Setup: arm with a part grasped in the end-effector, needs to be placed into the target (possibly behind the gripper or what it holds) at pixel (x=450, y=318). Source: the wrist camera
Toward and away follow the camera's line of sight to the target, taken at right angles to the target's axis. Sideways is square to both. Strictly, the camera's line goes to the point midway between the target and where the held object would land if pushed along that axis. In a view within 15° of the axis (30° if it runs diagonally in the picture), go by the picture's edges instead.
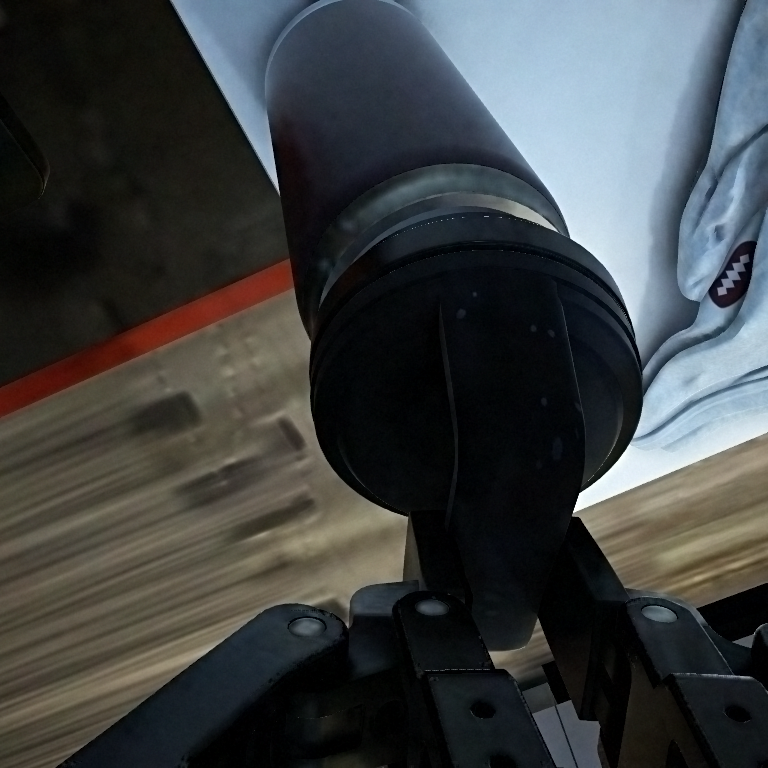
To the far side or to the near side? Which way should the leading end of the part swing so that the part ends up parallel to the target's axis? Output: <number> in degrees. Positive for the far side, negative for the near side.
+2

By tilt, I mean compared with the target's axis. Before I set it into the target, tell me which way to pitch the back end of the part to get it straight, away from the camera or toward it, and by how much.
Toward the camera by 2°

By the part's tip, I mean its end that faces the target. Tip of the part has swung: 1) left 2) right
2

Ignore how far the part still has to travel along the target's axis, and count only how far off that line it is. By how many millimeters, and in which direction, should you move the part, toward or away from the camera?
13.8 mm away from the camera

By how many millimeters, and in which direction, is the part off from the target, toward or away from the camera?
13.8 mm toward the camera
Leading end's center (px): [465, 331]
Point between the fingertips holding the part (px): [487, 556]
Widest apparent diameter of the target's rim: 246 px
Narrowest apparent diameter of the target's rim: 199 px
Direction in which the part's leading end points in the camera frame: [-0.01, -0.67, 0.74]
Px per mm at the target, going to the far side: 2.8
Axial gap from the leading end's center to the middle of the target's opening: 27.4 mm
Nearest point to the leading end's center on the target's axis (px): [473, 373]
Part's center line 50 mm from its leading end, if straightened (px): [522, 463]
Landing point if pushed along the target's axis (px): [442, 277]
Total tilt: 10°
